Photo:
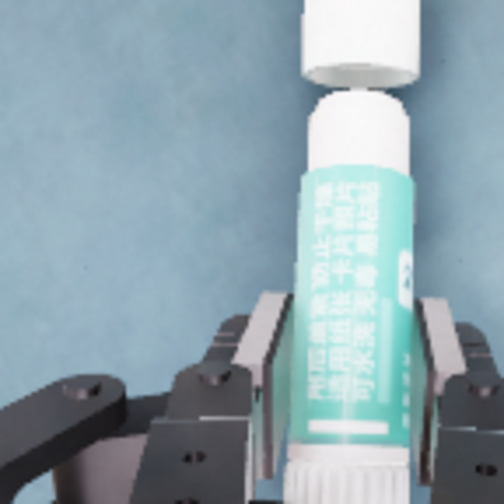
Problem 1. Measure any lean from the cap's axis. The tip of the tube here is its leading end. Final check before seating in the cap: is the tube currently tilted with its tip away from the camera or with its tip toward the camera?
It is tilted with its tip 15.1° away from the camera.
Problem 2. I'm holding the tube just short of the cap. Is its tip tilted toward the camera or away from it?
Away from the camera.
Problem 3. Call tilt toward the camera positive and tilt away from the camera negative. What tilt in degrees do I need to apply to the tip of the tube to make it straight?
+15.1°
